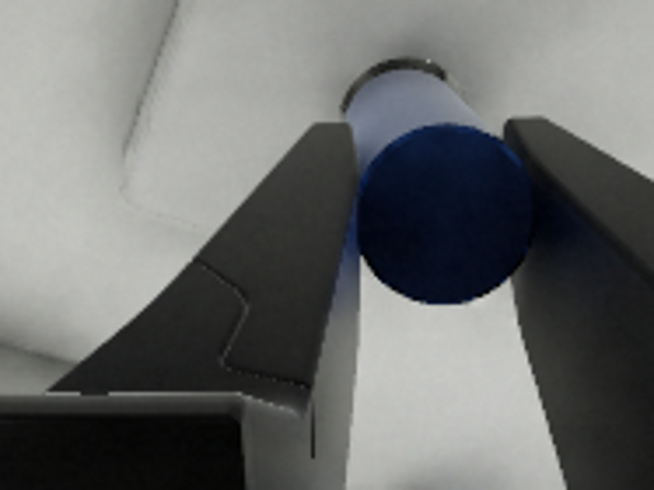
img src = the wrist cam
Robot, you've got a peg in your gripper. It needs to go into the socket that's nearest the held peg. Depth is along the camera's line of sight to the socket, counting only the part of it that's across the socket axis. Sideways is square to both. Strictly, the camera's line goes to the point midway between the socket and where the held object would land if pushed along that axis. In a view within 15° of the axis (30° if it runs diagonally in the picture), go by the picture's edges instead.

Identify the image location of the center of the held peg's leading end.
(405, 130)
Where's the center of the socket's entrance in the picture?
(403, 118)
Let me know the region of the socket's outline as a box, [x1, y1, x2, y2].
[339, 59, 465, 173]
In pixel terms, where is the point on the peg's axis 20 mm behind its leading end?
(419, 156)
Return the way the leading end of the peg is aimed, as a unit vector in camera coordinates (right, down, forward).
[0.02, -0.15, 0.99]
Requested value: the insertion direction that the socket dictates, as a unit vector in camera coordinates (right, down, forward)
[-0.06, -0.44, 0.90]
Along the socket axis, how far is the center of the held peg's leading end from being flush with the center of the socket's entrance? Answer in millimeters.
3.2 mm
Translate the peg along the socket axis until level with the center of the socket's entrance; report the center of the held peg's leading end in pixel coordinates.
(401, 119)
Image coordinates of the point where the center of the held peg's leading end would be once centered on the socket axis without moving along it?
(407, 128)
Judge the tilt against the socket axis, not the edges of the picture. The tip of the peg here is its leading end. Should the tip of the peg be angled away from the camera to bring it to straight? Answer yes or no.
no
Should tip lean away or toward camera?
toward
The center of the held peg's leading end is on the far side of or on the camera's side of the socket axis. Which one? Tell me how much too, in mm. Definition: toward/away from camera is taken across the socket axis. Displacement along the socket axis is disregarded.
0.1 mm to the far side
